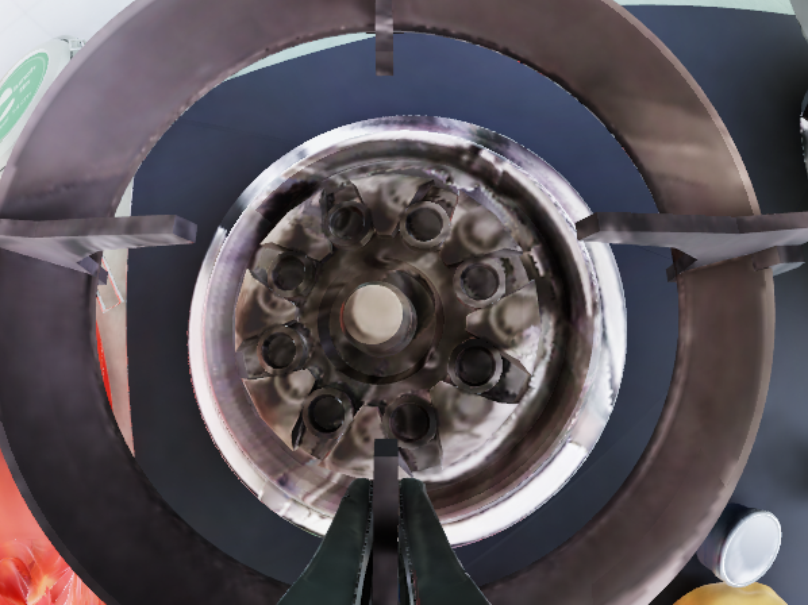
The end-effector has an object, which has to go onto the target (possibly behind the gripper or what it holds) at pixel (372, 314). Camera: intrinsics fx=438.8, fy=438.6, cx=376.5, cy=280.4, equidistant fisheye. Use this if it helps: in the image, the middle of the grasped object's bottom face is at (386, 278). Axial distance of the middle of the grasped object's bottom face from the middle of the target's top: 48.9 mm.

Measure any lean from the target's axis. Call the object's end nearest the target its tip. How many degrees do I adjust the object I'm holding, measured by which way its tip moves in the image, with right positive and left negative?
9.4°
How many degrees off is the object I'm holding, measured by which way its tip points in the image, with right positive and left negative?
-9.4°
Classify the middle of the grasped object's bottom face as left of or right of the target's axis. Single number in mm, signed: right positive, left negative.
14.6
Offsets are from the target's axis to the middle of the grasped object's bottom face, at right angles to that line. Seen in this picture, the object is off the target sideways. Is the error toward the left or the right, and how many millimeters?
Toward the right, 14.6 mm
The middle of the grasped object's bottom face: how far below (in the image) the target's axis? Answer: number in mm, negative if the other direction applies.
-2.7
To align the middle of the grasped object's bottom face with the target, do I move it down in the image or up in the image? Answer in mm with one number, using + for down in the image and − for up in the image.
2.7
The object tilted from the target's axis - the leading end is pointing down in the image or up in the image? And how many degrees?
down, 0.8 degrees
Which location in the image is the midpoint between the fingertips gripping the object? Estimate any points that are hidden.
(386, 495)
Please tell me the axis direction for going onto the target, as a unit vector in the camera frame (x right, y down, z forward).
[0.19, 0.24, 0.95]
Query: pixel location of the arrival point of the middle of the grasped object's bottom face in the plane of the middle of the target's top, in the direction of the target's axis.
(406, 306)
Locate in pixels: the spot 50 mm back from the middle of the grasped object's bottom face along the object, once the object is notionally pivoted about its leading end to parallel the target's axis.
(346, 219)
